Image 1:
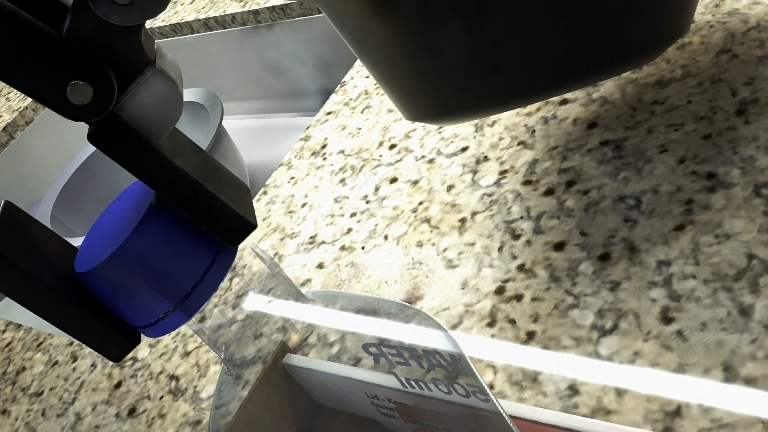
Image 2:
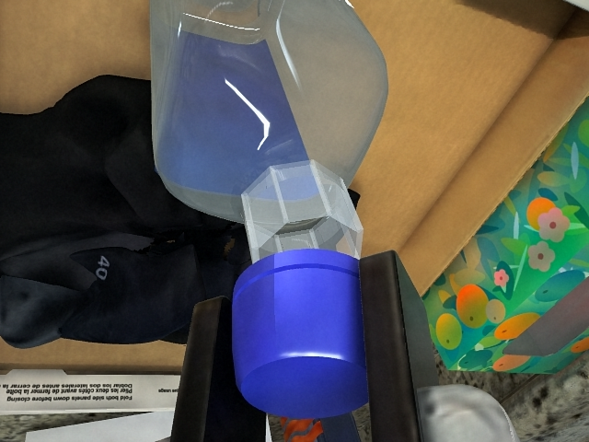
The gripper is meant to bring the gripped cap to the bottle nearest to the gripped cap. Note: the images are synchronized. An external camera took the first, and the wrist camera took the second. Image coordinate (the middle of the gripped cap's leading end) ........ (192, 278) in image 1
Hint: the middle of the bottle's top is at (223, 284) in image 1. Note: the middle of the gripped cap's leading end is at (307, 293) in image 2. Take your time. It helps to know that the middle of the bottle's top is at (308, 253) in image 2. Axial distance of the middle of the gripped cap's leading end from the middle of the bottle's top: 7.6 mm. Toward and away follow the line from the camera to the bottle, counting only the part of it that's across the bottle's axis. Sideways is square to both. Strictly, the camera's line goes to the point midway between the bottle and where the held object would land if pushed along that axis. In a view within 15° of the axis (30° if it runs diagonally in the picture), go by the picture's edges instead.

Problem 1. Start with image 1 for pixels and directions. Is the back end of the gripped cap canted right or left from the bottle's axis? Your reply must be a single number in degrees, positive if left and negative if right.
+9
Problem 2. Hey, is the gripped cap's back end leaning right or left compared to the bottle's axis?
Left
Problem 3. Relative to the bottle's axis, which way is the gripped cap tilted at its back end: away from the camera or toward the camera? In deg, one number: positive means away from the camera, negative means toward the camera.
+8
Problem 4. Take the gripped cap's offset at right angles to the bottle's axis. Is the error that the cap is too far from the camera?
No
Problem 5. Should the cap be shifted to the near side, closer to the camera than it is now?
No
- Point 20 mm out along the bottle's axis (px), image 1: (170, 227)
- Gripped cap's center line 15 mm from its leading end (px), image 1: (140, 239)
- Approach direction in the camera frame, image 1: [0.45, 0.67, 0.59]
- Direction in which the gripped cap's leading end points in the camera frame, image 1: [0.63, 0.59, 0.51]
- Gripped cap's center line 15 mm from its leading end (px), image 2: (308, 357)
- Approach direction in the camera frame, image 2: [-0.20, -0.69, 0.69]
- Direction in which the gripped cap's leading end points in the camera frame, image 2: [0.00, -0.72, 0.69]
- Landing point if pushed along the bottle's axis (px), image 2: (300, 266)
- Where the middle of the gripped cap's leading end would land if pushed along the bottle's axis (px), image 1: (212, 299)
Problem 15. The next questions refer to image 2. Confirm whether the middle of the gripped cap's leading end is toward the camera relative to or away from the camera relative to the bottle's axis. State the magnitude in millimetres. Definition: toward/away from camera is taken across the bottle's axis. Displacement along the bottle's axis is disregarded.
Away, 4 mm
